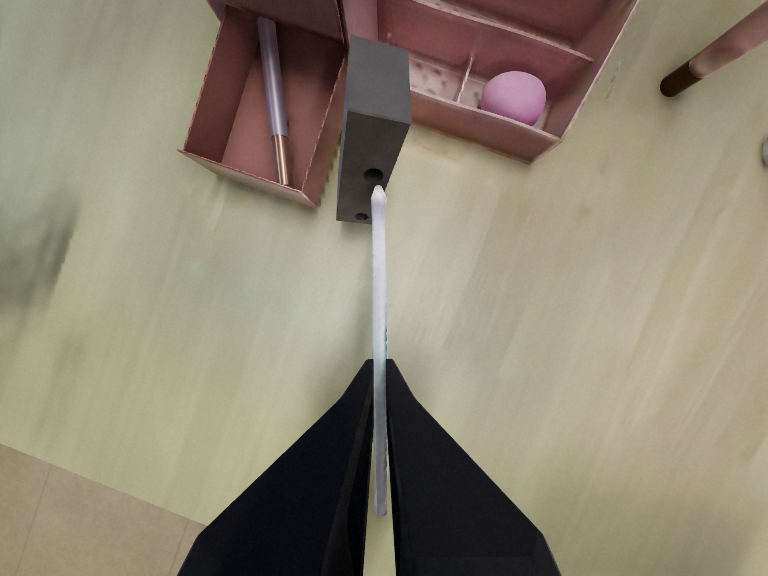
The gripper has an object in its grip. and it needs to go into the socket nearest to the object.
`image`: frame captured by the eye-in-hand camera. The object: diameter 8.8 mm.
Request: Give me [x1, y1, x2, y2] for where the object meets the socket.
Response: [320, 150, 430, 260]
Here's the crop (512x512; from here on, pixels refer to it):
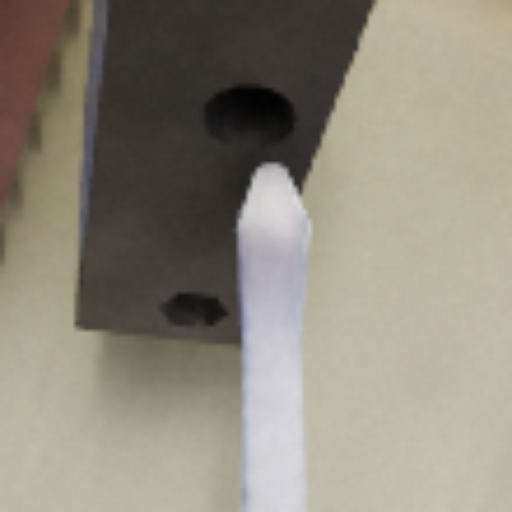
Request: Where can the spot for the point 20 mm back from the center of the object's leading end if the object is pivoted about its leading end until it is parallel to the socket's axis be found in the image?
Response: [272, 323]
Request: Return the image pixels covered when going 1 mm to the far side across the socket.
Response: 6.0
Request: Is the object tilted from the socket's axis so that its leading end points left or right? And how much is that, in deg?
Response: 0°
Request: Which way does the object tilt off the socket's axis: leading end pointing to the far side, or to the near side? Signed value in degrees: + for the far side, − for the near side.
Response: 4
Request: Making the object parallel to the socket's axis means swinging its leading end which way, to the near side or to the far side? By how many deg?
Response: 4° to the near side
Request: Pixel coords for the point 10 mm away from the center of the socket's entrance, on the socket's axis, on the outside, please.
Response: [249, 194]
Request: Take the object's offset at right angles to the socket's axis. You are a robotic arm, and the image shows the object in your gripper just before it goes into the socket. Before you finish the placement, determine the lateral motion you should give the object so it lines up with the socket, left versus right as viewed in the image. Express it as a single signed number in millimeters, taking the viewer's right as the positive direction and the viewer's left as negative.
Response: -2.6 mm
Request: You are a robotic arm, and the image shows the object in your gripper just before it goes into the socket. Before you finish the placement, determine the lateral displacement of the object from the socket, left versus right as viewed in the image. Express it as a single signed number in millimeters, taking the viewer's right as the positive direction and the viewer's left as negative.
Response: +2.6 mm
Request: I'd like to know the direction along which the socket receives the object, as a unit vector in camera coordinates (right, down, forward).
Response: [-0.01, -0.97, 0.25]
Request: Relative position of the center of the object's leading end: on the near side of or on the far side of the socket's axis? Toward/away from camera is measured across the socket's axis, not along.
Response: Far side
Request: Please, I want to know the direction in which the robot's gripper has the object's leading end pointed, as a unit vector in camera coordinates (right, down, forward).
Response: [-0.01, -0.95, 0.32]
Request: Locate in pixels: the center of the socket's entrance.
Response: [249, 118]
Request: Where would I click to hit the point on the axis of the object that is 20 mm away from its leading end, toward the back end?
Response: [272, 316]
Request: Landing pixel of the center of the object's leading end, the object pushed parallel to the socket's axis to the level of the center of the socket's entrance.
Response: [271, 157]
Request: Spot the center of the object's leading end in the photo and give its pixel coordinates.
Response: [271, 174]
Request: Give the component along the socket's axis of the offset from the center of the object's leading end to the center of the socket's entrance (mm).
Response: 2.4
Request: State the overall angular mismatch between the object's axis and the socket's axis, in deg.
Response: 4
